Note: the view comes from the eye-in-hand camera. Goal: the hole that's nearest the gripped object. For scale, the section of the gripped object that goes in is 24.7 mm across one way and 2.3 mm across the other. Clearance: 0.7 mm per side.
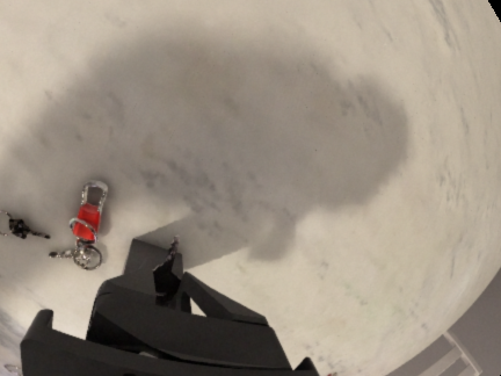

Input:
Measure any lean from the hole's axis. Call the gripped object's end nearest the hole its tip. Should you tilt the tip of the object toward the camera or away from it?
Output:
away

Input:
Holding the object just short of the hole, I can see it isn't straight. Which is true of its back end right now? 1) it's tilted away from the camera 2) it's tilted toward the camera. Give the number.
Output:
1

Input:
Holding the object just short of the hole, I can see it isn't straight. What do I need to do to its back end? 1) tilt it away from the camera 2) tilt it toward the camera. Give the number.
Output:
2

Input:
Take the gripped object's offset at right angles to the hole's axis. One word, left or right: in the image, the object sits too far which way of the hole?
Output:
right
